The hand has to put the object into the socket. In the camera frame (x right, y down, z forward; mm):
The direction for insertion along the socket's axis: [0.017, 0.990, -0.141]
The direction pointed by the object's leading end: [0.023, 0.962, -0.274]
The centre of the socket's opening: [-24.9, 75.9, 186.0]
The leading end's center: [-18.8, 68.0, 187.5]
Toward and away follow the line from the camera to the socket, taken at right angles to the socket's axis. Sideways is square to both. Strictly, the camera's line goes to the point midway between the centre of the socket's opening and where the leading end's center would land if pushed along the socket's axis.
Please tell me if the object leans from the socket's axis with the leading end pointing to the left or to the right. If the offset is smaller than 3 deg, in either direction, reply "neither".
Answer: neither
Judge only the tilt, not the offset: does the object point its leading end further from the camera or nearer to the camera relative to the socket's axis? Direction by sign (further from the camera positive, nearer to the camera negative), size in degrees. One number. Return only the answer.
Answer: -8
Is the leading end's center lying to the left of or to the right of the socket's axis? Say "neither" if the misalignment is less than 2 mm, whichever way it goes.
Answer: right
